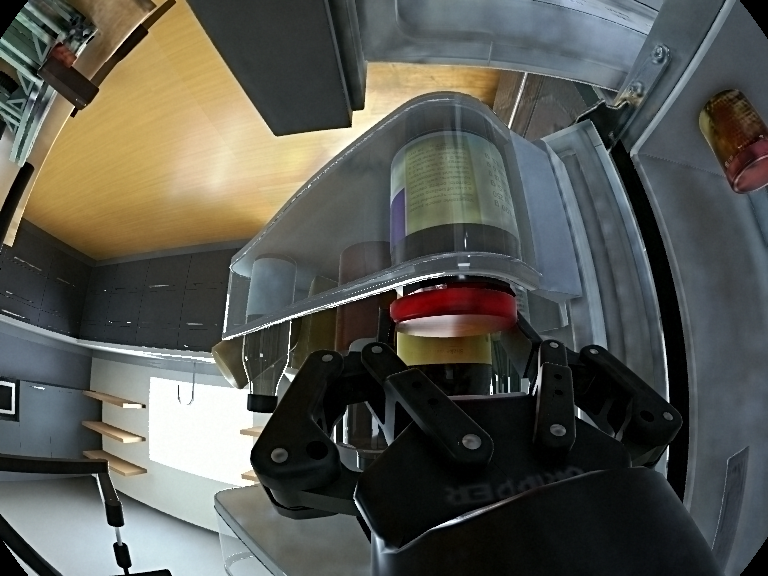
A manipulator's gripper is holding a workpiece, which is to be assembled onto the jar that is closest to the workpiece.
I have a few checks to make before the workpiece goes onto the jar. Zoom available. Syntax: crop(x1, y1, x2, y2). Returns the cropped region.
crop(340, 200, 550, 410)
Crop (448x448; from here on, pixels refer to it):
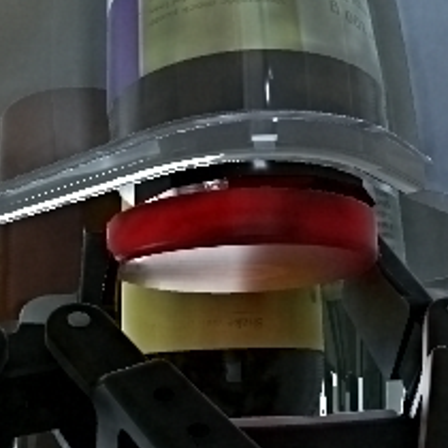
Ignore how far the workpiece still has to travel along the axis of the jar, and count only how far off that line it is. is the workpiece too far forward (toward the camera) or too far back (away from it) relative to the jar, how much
too far back, 3.2 mm
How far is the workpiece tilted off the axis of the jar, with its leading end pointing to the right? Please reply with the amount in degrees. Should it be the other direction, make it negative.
1
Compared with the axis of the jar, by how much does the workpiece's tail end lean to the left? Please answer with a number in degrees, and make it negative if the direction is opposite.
1
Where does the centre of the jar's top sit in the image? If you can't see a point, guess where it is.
[253, 216]
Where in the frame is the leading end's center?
[241, 227]
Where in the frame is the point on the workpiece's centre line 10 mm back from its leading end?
[243, 268]
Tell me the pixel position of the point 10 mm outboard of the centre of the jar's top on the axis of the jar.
[256, 258]
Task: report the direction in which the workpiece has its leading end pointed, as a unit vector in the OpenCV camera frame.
[0.02, -0.95, 0.30]
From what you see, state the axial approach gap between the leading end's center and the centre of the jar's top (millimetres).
1.7
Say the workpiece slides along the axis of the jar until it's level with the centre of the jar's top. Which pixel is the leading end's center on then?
[241, 220]
